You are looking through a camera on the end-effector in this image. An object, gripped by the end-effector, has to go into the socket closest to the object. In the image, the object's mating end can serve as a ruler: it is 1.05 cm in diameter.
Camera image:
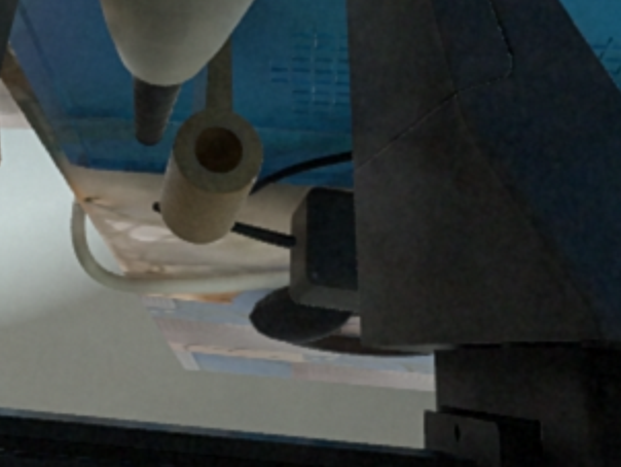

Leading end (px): x=148, y=132
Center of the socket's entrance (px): x=218, y=149
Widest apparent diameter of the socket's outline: 50 px
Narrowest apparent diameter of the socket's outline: 46 px
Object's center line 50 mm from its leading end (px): x=167, y=19
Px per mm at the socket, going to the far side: 4.0
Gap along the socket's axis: 8.2 mm
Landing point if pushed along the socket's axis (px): x=145, y=146
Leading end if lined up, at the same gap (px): x=223, y=135

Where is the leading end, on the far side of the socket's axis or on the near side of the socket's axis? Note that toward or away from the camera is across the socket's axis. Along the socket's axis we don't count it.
Near side

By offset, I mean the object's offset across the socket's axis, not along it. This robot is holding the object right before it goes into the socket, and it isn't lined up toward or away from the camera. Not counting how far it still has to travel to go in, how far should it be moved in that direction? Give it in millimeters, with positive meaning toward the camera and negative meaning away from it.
-4.5 mm
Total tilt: 1°
